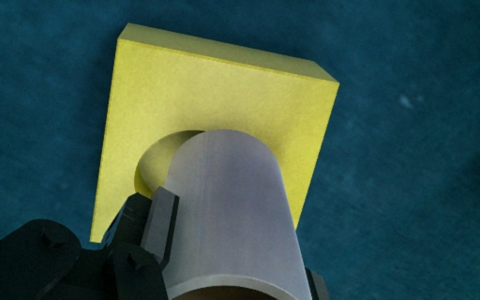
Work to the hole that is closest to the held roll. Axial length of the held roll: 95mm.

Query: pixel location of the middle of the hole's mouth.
(194, 183)
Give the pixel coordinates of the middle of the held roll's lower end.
(224, 179)
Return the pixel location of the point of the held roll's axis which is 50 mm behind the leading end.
(225, 247)
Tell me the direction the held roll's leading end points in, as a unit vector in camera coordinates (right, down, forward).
[-0.03, -0.39, 0.92]
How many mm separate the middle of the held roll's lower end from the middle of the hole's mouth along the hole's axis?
11.1 mm
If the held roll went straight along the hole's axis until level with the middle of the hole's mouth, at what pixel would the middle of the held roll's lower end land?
(222, 169)
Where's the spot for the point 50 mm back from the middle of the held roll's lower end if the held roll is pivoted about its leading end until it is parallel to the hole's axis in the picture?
(237, 244)
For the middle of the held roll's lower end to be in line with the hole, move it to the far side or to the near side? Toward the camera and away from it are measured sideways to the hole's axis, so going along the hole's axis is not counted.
Far side
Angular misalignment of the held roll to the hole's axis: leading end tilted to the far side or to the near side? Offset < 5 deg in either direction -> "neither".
neither
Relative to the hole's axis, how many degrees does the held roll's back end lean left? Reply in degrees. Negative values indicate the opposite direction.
5
